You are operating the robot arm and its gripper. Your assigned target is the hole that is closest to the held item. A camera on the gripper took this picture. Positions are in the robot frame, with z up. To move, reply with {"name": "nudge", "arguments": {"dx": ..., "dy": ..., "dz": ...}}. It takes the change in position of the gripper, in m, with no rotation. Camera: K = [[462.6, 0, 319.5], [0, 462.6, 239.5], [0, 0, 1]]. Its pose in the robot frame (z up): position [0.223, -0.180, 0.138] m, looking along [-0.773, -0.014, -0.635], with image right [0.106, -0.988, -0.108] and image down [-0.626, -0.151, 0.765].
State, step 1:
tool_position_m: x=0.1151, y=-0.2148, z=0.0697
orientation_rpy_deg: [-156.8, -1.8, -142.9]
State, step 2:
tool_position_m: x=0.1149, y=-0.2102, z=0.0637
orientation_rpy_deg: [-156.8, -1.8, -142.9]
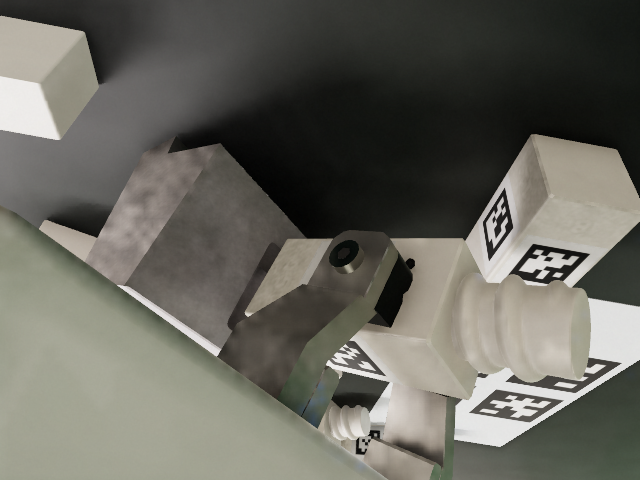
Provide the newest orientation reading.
[-156.8, -1.8, -142.9]

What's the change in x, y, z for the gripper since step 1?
x=-0.0002, y=0.0046, z=-0.0060

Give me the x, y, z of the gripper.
x=0.1149, y=-0.2102, z=0.0637

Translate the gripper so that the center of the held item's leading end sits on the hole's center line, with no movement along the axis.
{"name": "nudge", "arguments": {"dx": -0.0028, "dy": -0.0014, "dz": 0.0015}}
